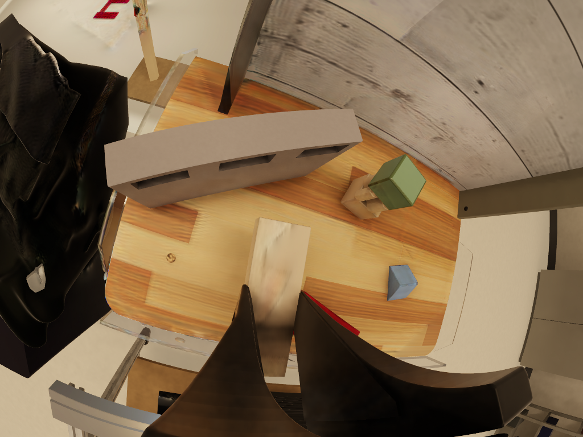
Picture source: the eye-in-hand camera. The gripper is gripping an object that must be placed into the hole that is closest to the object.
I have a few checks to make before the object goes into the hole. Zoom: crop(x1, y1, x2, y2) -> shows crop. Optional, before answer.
crop(130, 100, 450, 420)
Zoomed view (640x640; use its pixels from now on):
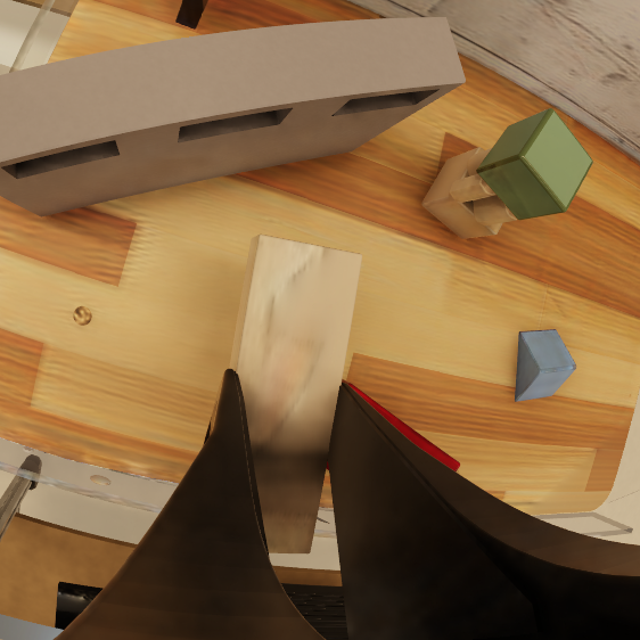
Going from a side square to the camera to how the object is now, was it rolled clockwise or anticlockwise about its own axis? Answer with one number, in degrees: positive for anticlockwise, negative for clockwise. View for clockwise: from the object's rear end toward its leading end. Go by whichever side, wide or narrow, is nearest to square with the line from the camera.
-14.1
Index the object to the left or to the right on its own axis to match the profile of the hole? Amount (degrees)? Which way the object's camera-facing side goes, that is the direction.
Right, 1.7°
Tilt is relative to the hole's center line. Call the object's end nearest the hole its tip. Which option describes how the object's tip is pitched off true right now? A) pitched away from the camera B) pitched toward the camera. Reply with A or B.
A
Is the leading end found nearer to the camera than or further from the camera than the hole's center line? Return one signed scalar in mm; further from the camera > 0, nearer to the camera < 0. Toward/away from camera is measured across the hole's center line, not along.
+4
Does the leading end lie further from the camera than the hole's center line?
Yes
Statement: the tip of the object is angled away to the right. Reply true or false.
true
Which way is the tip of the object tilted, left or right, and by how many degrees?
Right, 23.4 degrees
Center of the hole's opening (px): (233, 125)
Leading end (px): (306, 245)
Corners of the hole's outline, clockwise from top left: (180, 126), (293, 107), (279, 124), (177, 143)
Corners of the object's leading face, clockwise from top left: (251, 236), (259, 233), (363, 253), (345, 255)
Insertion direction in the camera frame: [-0.23, -0.97, 0.00]
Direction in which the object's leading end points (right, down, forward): [0.17, -0.98, 0.11]
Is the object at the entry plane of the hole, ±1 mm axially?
No
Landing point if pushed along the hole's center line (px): (275, 118)
